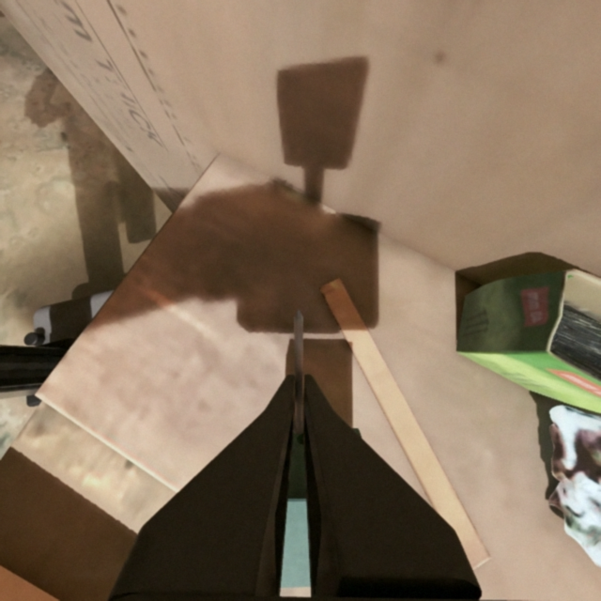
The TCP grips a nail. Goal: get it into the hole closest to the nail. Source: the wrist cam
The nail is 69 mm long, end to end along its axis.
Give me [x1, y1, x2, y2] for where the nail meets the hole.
[230, 340, 380, 490]
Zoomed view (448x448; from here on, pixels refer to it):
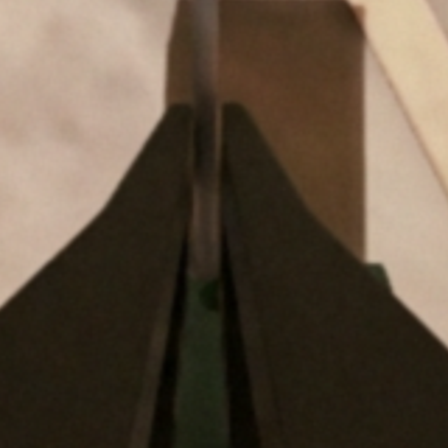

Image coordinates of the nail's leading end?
[205, 260]

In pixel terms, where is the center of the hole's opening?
[220, 296]

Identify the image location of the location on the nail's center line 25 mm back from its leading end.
[204, 158]

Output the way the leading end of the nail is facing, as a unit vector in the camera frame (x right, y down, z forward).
[0.00, 0.85, 0.53]

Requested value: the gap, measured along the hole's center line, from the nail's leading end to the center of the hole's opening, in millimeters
11.5

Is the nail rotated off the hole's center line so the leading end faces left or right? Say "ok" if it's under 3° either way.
ok

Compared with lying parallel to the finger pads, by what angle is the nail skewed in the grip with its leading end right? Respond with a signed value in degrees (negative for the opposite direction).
1

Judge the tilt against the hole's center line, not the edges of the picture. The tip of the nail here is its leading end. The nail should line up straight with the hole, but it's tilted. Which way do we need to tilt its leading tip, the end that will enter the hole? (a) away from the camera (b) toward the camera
b

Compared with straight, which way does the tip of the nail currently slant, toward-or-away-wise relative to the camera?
Away from the camera

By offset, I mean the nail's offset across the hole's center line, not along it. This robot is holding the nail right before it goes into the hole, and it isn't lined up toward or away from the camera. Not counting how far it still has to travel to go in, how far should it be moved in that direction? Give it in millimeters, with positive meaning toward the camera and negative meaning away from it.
-5.7 mm

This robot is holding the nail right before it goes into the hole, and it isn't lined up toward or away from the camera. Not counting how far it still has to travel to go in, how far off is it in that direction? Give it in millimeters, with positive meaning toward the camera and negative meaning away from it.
+5.7 mm
